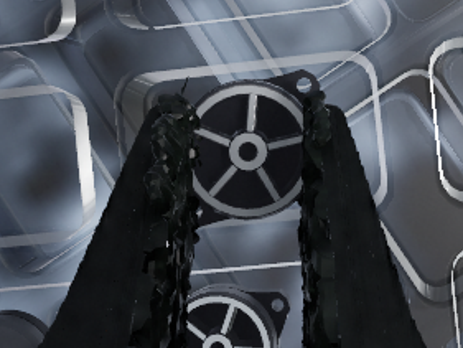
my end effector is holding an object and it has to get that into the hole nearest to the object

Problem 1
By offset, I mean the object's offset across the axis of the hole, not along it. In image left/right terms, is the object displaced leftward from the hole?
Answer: No
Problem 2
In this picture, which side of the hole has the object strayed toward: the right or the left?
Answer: It has strayed toward the right.
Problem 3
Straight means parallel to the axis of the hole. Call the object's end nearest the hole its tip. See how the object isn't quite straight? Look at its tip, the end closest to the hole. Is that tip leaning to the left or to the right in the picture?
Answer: Left
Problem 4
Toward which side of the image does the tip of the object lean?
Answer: Left
